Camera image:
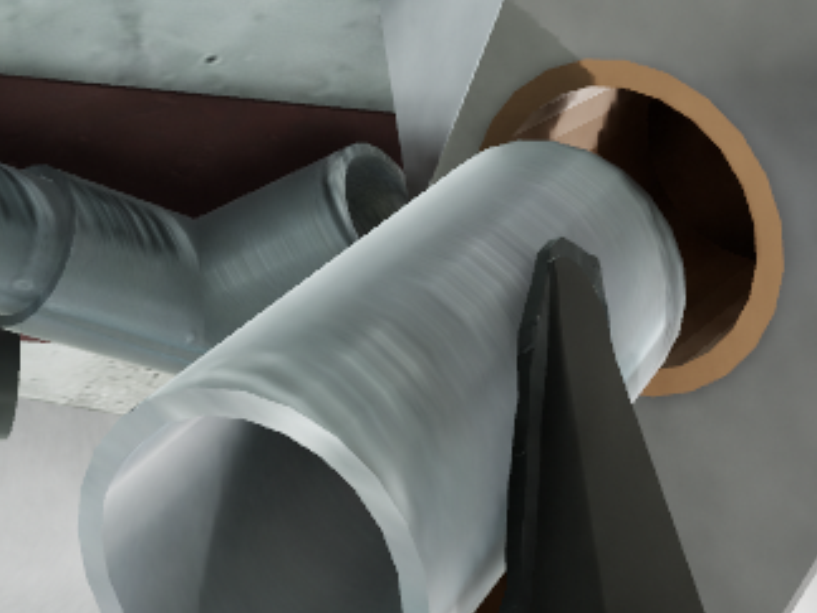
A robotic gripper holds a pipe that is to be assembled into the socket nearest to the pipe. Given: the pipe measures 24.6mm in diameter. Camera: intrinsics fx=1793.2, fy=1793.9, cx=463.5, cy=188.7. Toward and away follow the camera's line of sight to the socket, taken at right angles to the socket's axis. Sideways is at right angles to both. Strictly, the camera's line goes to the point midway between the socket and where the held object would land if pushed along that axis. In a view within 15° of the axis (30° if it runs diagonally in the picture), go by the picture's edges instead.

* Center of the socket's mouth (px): [619, 231]
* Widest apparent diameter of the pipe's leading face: 284 px
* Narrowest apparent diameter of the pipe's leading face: 247 px
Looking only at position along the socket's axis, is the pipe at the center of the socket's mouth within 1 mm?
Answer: No
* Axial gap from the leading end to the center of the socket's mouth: 12.3 mm
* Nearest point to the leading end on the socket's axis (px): [552, 274]
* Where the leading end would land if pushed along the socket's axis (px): [616, 232]
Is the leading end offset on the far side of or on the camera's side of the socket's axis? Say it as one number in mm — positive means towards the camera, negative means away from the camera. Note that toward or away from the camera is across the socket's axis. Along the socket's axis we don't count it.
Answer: -0.4
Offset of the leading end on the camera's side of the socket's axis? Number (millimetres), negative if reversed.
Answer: -0.4
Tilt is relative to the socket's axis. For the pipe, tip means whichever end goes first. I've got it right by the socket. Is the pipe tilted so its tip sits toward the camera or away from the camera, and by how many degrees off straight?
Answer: Tip away from the camera, 8.1°
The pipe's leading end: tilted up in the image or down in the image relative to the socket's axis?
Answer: Up
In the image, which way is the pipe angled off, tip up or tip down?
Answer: Tip up
